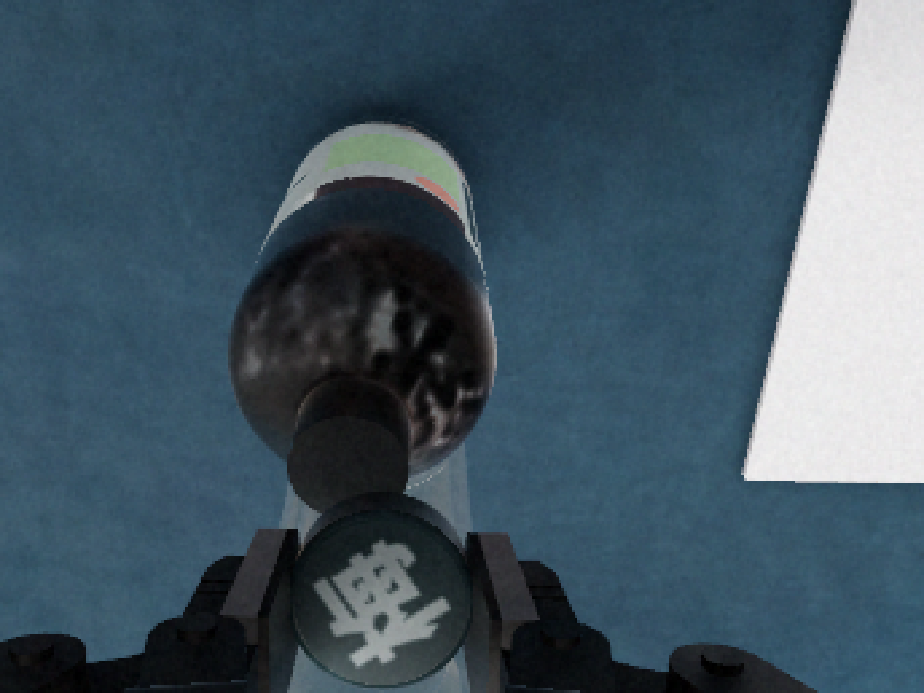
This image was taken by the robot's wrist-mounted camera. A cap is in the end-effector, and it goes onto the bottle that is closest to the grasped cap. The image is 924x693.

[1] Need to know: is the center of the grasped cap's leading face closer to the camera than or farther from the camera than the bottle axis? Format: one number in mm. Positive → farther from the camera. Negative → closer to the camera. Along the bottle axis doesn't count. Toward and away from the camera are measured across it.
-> +3
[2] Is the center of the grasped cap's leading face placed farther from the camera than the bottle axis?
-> yes
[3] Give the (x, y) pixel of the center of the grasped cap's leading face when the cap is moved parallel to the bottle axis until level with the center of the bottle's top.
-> (386, 487)
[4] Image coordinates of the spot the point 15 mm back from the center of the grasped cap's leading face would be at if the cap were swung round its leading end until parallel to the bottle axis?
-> (379, 634)
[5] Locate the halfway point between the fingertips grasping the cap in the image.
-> (381, 599)
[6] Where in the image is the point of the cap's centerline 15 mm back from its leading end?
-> (380, 604)
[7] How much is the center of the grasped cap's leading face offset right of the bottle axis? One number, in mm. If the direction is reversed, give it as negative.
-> +8
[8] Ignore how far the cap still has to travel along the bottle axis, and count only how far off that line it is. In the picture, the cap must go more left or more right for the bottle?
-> More left
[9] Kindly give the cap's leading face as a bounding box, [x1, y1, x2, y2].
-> [296, 491, 467, 656]
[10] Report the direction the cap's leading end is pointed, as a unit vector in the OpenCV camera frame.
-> [0.00, -0.16, 0.99]
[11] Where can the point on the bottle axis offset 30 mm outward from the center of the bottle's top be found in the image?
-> (337, 565)
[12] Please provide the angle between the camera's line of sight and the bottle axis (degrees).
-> 33 degrees
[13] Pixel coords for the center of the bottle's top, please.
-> (348, 470)
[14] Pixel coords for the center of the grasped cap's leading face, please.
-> (382, 574)
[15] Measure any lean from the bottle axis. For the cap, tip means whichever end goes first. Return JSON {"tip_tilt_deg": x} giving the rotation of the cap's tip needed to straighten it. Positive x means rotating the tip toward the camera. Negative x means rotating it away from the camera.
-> {"tip_tilt_deg": 21}
